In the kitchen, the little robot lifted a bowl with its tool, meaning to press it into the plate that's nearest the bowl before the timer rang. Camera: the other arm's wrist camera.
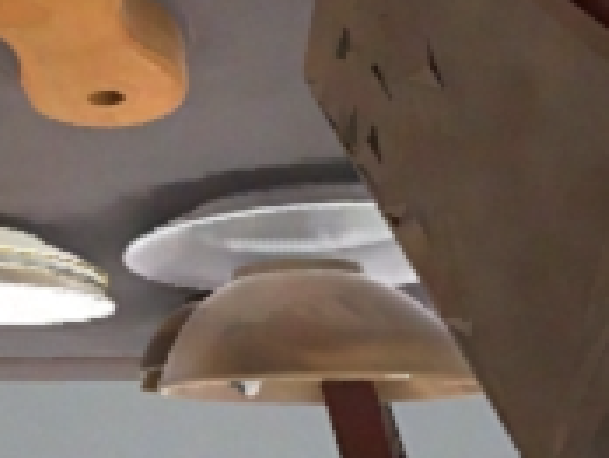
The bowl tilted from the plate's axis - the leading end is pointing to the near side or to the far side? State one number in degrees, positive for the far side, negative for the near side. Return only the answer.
0

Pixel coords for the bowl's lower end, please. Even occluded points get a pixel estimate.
(296, 272)

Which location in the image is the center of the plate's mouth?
(312, 257)

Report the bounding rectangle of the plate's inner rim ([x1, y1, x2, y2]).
[130, 206, 520, 291]

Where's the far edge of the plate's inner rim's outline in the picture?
(317, 290)

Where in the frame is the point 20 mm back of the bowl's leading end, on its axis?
(304, 319)

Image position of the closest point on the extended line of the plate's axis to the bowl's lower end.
(316, 276)

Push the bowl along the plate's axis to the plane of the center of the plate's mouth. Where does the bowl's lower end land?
(292, 252)
